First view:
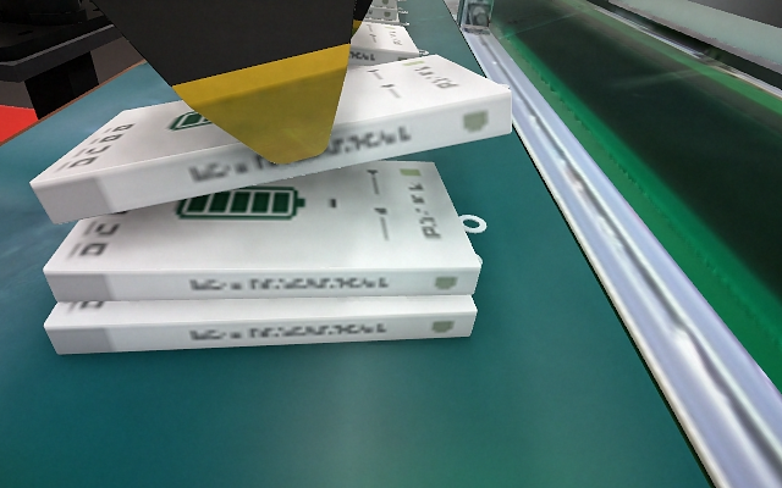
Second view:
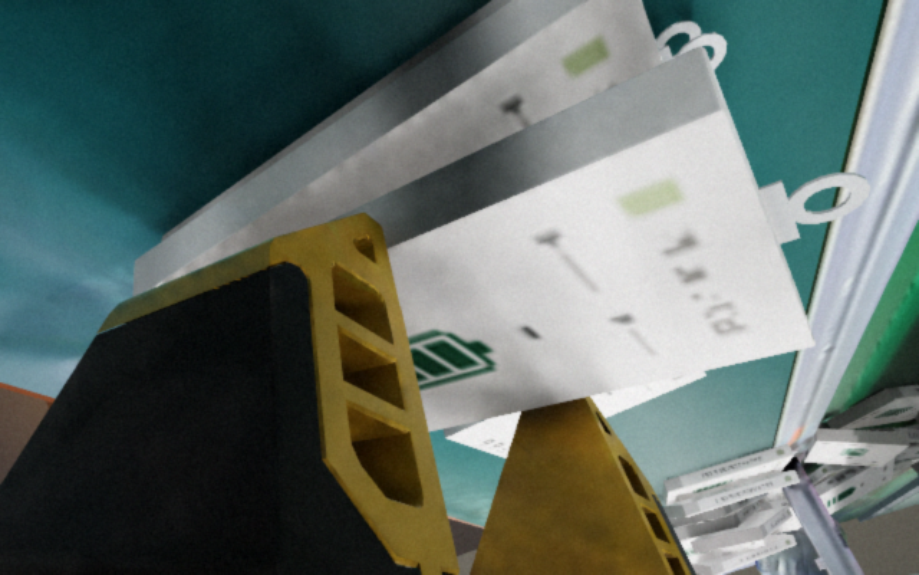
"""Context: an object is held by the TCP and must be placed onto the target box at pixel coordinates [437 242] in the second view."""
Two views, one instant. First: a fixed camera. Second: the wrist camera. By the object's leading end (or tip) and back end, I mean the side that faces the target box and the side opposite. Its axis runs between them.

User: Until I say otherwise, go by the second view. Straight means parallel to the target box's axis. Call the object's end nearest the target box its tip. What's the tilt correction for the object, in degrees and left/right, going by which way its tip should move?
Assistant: 14° left

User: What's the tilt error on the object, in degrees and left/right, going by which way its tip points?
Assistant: 14° right

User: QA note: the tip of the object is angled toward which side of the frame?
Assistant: Right

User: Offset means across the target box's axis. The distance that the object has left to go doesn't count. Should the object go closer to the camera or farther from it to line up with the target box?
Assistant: Farther

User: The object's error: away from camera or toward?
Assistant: Toward the camera.

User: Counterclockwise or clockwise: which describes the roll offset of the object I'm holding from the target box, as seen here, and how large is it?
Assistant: Counterclockwise, 4°.

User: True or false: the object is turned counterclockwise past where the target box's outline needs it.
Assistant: True
